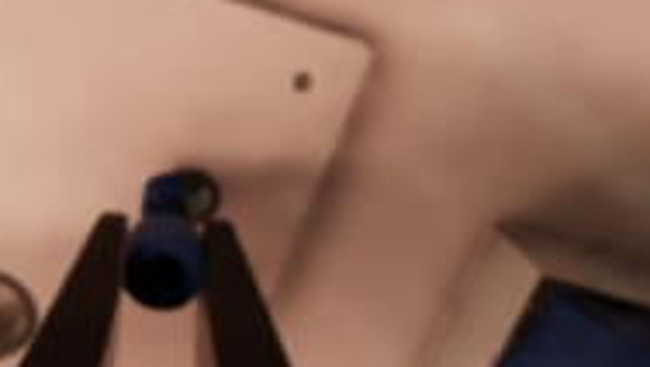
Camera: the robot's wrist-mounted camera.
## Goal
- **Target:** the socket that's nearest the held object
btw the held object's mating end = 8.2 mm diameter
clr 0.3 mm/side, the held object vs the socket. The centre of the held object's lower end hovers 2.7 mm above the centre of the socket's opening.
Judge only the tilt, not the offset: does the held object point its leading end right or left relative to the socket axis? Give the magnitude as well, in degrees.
0°

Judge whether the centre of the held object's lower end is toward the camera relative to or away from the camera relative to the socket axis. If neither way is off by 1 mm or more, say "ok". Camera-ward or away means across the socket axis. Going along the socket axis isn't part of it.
Toward

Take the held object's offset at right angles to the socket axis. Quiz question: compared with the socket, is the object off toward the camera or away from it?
Toward it

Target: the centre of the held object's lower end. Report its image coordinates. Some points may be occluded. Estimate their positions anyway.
(164, 192)

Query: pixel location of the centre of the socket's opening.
(188, 198)

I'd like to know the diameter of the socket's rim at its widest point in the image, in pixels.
45

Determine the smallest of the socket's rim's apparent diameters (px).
41

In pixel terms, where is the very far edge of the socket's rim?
(188, 218)

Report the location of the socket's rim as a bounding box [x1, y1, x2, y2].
[165, 177, 210, 218]

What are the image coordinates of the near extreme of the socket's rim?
(187, 177)

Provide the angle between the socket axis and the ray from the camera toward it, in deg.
27

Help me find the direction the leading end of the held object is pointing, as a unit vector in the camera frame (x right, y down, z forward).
[-0.04, -0.29, 0.96]

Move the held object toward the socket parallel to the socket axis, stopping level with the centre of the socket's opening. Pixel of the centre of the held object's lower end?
(164, 186)
